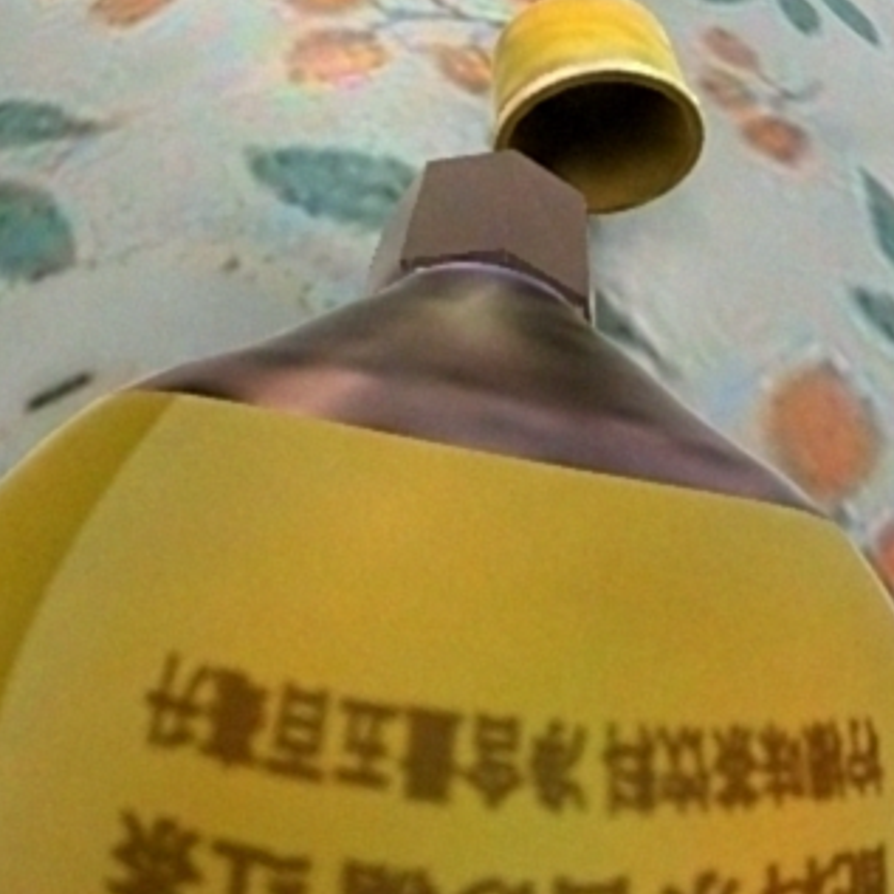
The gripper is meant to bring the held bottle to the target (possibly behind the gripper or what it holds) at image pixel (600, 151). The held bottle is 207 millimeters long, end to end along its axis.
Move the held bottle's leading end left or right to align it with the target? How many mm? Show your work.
Leading end at (490,237), target at (600,151)
Gap along the axis ≈ 17.7 mm
Pushed straight in, it lands at (484,138)
Its miss has a component of 113.3 px left
Scale that way ≈ 6.85 px/mm
Offset = 113.3 / 6.85 = 16.5 mm
Final answer: Right, 16.5 mm
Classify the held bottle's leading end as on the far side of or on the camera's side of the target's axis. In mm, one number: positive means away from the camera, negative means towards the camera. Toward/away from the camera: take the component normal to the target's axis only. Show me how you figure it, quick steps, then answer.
Leading end at (490,237), target at (600,151)
Gap along the axis ≈ 17.7 mm
Pushed straight in, it lands at (484,138)
Its miss has a component of 27.0 px towards the camera
Scale that way ≈ 4.65 px/mm
Offset = 27.0 / 4.65 = 5.8 mm
Final answer: -5.8
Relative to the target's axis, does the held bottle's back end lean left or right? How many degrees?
Left, 5°
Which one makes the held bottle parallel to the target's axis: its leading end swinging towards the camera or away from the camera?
Towards
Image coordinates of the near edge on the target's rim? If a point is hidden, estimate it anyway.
(596,80)
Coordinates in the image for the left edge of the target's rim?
(506,163)
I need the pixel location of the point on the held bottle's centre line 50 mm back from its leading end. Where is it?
(436,628)
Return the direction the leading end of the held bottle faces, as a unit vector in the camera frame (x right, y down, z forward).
[0.12, -0.75, 0.65]
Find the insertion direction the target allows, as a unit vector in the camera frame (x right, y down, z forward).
[-0.02, -0.91, 0.42]
